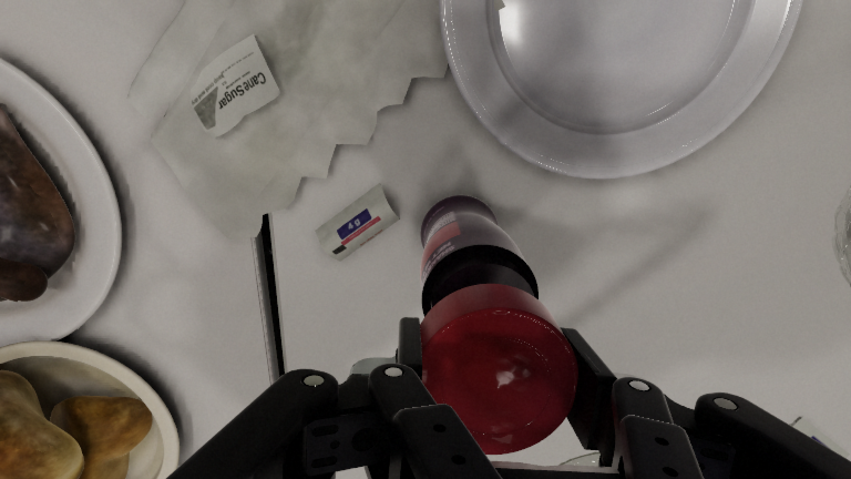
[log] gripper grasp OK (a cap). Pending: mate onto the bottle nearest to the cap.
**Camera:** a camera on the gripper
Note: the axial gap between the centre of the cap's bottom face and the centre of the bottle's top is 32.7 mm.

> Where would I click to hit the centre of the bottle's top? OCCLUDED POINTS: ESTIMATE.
[484, 312]
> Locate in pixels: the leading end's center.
[487, 352]
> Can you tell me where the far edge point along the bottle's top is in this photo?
[496, 356]
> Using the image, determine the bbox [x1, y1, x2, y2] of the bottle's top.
[431, 263, 536, 358]
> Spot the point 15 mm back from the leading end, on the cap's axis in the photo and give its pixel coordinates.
[493, 377]
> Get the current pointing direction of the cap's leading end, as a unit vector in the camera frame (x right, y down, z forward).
[-0.01, -0.26, 0.96]
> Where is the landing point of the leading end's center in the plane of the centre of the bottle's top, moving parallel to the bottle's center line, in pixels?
[475, 308]
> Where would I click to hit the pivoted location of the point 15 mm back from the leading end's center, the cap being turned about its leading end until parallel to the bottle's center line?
[494, 379]
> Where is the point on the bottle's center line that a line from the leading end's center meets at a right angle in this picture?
[497, 357]
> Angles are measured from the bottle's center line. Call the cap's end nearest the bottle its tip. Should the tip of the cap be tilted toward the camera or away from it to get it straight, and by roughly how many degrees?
Toward the camera, 3°
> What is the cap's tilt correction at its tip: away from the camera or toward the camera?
The tip needs 3° toward the camera.
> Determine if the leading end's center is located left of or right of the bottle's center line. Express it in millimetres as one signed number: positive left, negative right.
3.0
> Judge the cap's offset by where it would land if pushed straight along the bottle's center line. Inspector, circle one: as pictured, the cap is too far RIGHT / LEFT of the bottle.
Left
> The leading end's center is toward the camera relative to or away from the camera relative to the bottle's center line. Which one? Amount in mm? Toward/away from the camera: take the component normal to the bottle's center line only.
2.8 mm toward
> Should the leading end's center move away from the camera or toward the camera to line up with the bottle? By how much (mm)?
2.8 mm away
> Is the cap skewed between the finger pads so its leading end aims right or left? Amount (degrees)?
1° right
